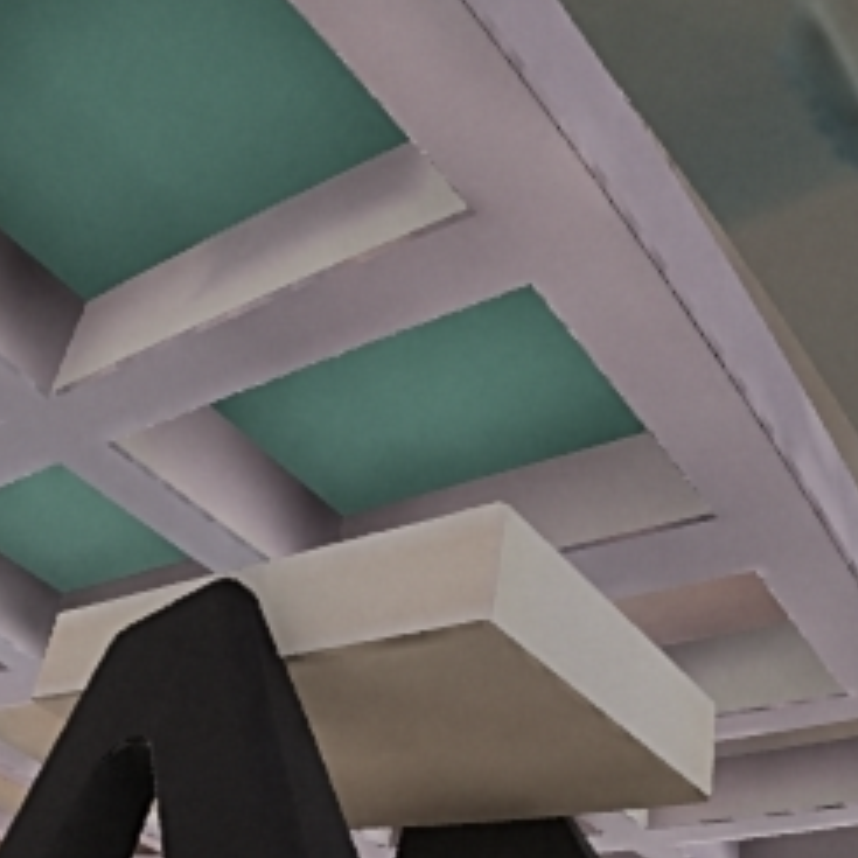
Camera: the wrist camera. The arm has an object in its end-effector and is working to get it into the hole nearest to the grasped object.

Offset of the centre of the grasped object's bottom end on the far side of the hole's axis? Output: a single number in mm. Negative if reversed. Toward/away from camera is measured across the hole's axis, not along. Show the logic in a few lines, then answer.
Leading end at (376, 660), hole at (406, 478)
Gap along the axis ≈ 26.3 mm
Pushed straight in, it lands at (414, 435)
Its miss has a component of 43.6 px towards the camera
Scale that way ≈ 5.28 px/mm
Offset = 43.6 / 5.28 = 8.3 mm
=> -8.3
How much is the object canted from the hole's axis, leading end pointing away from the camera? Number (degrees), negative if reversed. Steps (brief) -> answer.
If it were straight, the object would be seen about 65° from end-on
It's seen about 66° from end-on
Its tail end leans 66 - 65 = 1° away from the camera, so its leading end points towards the camera
=> -1
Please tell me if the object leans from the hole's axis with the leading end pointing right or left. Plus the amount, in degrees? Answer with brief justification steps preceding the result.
Leading end at (376, 660)
10 mm back along its center line: (357, 759)
If it were straight, that would be at (359, 759)
The difference has a component of 2.0 px left
At about 11.17 px/mm, that's 2.0 / 11.17 = 0.2 mm
Its tail end leans asin(0.2 / 10) = 1° that way, so its leading end points right
=> right, 1°
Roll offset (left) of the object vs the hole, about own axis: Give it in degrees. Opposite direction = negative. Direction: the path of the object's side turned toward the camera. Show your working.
Across its leading end, its midline runs from (189, 690) to (627, 614)
Matched to the hole, that would run from (185, 687) to (630, 617)
So it's rolled about 1° left
=> 1
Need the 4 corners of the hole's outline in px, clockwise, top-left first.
(109, 442), (532, 280), (715, 515), (325, 604)
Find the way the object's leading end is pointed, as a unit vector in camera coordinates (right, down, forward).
[0.16, -0.82, 0.55]
